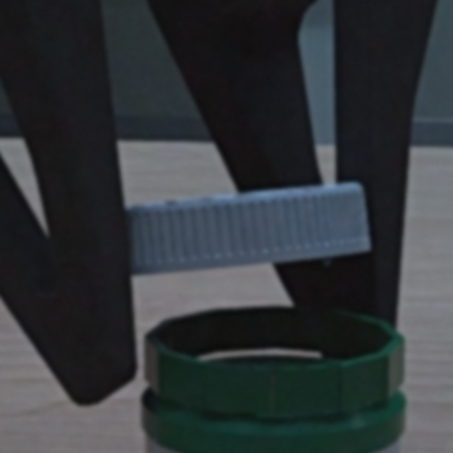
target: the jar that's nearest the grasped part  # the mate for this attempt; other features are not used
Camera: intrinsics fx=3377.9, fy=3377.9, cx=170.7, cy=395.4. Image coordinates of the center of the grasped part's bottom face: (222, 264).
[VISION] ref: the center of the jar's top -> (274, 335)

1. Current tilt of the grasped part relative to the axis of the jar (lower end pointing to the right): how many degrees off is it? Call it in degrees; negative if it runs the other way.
6
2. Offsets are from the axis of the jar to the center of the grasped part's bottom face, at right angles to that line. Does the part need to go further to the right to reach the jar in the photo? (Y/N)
Y
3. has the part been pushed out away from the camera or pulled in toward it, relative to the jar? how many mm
pushed out away from the camera, 11 mm
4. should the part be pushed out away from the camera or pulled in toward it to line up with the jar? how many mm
pulled in toward the camera, 11 mm
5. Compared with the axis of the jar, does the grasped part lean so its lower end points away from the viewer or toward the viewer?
toward
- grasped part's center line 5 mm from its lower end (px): (218, 228)
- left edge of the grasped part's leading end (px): (75, 279)
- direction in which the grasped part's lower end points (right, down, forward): [0.10, 0.99, 0.06]
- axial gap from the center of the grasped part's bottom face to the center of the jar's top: 7 mm
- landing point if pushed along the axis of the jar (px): (222, 316)
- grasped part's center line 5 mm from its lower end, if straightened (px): (222, 228)
